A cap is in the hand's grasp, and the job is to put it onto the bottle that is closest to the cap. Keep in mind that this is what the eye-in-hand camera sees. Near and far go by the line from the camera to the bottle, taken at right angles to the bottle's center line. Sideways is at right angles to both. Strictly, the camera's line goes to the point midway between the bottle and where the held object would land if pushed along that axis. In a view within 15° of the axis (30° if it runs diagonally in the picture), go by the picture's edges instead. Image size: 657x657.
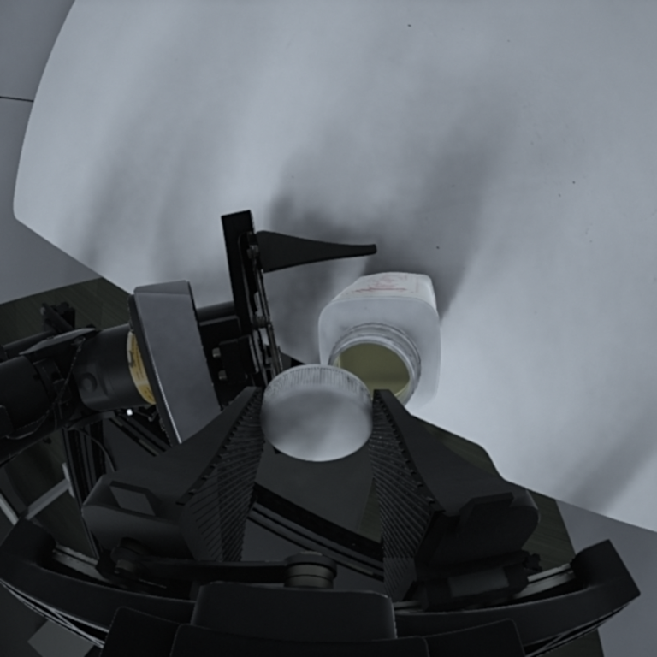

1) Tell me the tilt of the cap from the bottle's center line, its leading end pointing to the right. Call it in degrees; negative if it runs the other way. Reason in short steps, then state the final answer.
Leading end at (317, 406)
10 mm back along its center line: (316, 426)
If it were straight, that would be at (308, 420)
The difference has a component of 9.8 px to the right
At about 2.92 px/mm, that's 9.8 / 2.92 = 3.4 mm
Its rear end leans asin(3.4 / 10) = 20° that way, so its leading end points to the left
Answer: -20
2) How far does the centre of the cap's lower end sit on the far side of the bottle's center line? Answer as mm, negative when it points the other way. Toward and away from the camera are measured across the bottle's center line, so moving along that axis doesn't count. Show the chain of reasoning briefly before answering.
Leading end at (317, 406), bottle at (369, 382)
Gap along the axis ≈ 16.3 mm
Pushed straight on, it lands at (329, 387)
Its miss has a component of 22.4 px further from the camera
Scale that way ≈ 2.19 px/mm
Offset = 22.4 / 2.19 = 10.2 mm
Answer: 10.2
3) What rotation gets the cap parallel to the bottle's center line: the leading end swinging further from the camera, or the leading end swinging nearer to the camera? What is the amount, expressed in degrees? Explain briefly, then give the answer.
Leading end at (317, 406)
10 mm back along its center line: (316, 426)
If it were straight, that would be at (308, 420)
The difference has a component of 3.2 px further from the camera
At about 2.3 px/mm, that's 3.2 / 2.3 = 1.4 mm
Its rear end leans asin(1.4 / 10) = 8° that way, so its leading end points nearer to the camera
Answer: further, 8°
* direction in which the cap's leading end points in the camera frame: [0.00, -0.52, 0.85]
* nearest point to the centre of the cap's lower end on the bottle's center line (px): (361, 401)
